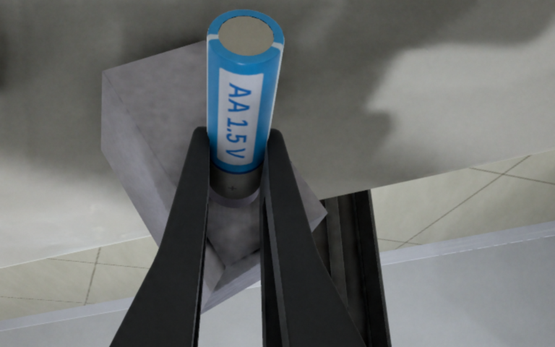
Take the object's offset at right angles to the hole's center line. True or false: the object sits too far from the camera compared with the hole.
False
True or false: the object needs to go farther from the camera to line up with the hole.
True
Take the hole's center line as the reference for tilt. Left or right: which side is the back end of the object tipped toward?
Left
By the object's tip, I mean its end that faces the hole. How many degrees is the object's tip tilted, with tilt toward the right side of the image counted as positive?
9.7°
